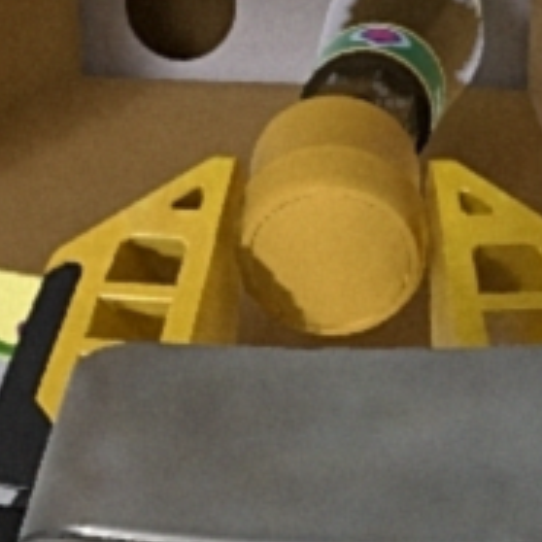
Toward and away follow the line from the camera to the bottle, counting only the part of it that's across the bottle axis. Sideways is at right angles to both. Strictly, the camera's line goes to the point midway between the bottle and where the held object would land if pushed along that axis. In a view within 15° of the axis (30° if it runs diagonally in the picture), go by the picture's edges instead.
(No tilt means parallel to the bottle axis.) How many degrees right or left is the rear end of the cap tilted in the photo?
10° right.
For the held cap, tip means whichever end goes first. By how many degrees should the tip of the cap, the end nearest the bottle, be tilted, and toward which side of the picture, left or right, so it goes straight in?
10° to the right
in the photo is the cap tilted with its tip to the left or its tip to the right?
left
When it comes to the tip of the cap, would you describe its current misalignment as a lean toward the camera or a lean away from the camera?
Toward
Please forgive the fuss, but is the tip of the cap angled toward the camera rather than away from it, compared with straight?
Yes
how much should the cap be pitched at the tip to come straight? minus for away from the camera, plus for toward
-3°
